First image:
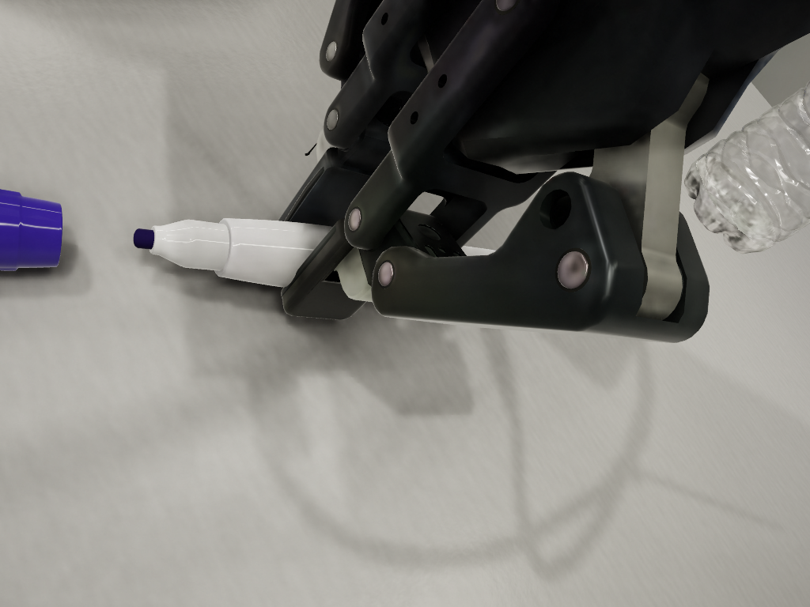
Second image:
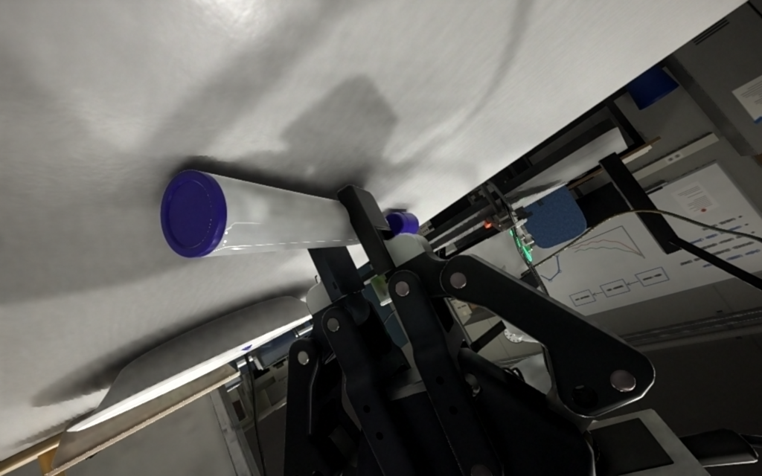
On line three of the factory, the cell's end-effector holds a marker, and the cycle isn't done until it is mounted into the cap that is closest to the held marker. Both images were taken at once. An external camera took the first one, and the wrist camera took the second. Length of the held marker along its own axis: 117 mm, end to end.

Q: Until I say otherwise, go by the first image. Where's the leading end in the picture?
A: x=132, y=237
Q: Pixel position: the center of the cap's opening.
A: x=58, y=235
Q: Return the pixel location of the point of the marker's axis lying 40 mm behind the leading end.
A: x=288, y=254
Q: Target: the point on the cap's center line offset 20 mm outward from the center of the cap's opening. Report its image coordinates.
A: x=150, y=243
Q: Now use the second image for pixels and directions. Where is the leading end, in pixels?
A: x=388, y=227
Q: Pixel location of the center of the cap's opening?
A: x=393, y=224
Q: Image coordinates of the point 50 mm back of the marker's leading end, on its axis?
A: x=346, y=225
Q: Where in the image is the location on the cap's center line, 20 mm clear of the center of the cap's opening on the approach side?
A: x=380, y=223
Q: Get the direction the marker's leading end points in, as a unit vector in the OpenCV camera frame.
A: [0.38, -0.01, 0.92]
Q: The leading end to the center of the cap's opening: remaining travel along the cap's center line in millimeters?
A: 15 mm
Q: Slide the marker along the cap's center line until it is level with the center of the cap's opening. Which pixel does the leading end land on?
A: x=396, y=227
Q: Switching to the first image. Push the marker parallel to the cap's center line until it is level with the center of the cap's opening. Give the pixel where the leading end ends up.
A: x=60, y=230
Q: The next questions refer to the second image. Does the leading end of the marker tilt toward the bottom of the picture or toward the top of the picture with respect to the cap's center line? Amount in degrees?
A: down, 1.1°
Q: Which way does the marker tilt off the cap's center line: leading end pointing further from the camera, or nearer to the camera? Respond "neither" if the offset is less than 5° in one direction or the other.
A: neither
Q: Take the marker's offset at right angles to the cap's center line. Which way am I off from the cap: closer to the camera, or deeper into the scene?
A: Closer to the camera.
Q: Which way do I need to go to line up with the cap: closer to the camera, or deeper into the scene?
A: Deeper into the scene.
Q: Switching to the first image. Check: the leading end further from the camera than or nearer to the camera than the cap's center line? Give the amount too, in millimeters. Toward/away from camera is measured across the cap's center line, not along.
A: nearer, 3 mm
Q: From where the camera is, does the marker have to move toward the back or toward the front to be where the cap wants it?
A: back
